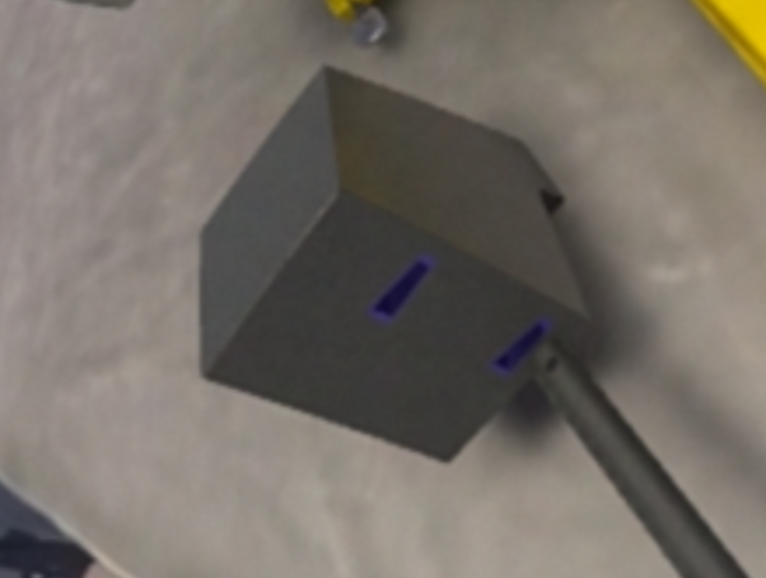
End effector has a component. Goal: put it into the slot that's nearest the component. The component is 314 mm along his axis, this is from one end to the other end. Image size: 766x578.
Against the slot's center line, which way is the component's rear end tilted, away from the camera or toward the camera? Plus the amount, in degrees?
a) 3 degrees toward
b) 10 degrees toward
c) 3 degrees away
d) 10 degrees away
a
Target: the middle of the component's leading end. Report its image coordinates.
[540, 349]
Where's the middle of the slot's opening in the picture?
[524, 346]
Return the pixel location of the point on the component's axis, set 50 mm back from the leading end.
[643, 483]
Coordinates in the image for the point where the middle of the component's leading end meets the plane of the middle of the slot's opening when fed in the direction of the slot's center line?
[536, 339]
